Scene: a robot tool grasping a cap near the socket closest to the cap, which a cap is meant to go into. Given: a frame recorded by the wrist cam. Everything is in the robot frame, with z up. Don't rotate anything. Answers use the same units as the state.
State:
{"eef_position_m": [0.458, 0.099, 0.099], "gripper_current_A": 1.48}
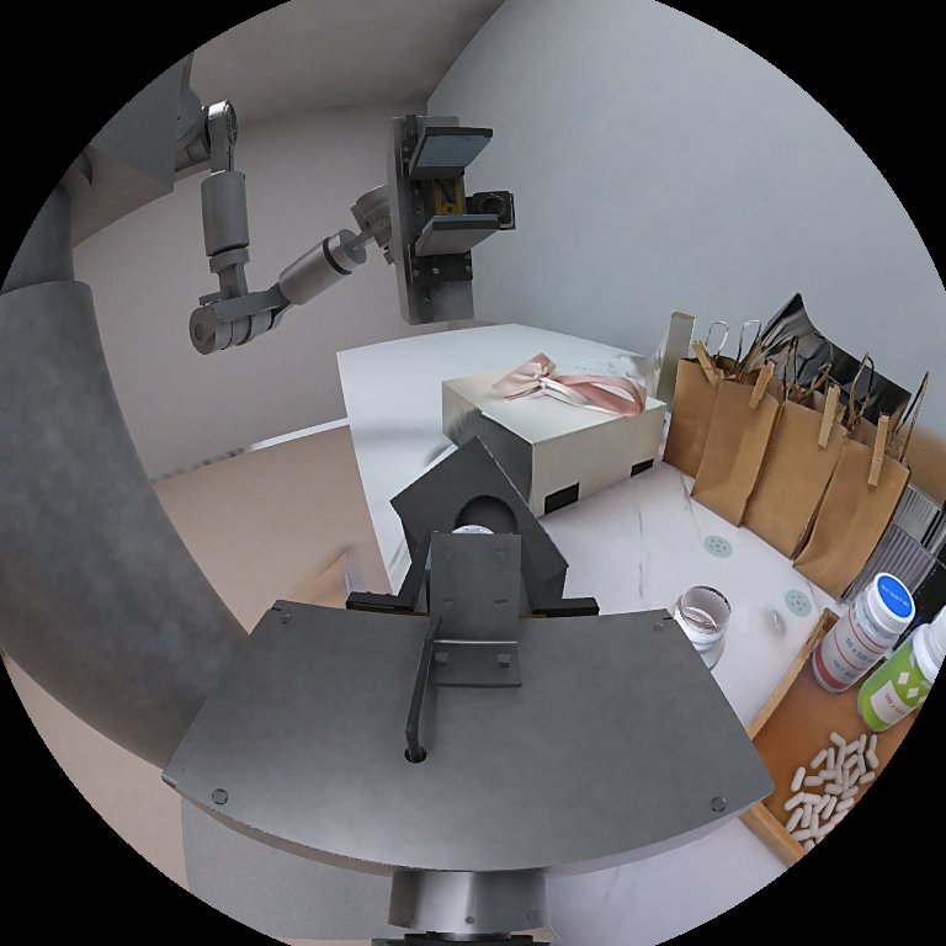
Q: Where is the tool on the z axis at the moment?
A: 0.099
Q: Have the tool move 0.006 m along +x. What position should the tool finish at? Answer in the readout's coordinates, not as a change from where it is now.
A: [0.464, 0.099, 0.099]
